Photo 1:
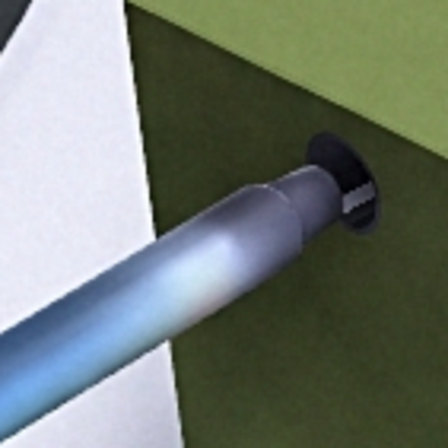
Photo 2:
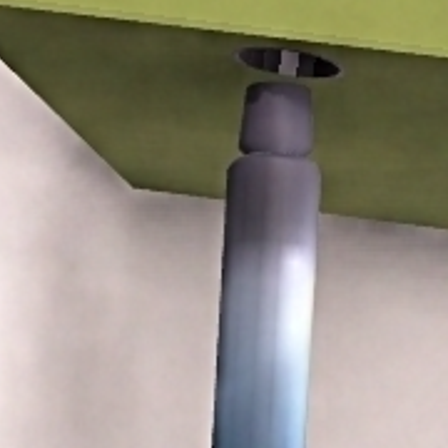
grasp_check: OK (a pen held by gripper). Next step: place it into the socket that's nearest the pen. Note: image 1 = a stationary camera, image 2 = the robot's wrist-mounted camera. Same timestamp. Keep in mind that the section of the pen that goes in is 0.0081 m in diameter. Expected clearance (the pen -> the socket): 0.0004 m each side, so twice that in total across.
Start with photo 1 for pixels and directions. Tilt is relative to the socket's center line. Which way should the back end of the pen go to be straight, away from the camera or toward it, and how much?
Away from the camera, 7 degrees.
